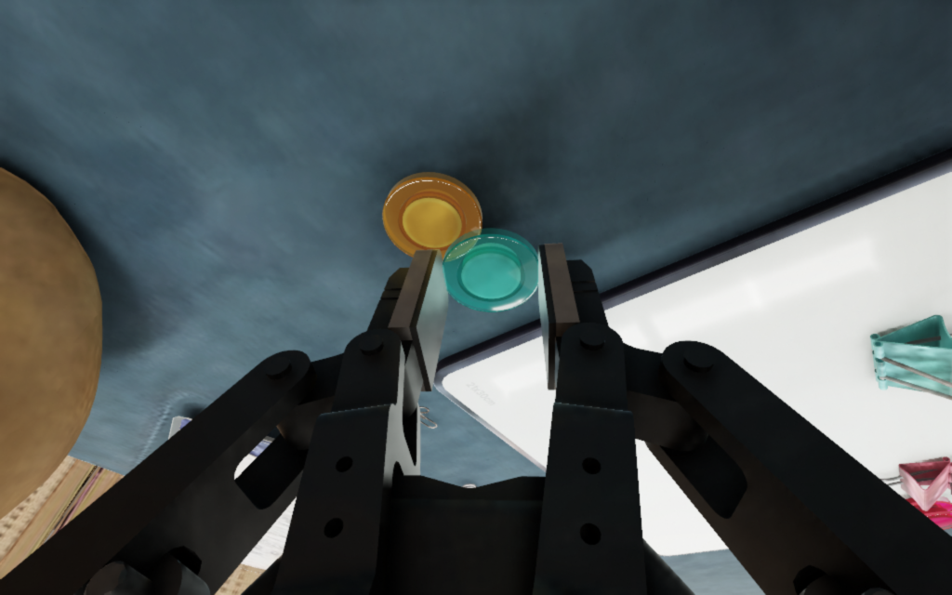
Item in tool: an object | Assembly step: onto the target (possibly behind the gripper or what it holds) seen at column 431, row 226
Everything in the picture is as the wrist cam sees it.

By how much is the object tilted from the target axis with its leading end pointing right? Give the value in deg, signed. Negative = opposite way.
0

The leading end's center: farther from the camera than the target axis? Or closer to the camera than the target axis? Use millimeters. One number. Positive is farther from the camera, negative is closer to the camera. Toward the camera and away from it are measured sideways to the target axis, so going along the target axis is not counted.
9

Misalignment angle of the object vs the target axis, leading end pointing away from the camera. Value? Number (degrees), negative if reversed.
1
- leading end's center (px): [491, 266]
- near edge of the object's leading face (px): [498, 225]
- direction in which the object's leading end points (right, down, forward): [0.05, -0.68, 0.73]
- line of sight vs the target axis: 35°
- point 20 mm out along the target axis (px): [422, 269]
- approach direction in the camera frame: [0.05, -0.70, 0.72]
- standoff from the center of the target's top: 4 mm
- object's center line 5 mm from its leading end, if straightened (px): [490, 276]
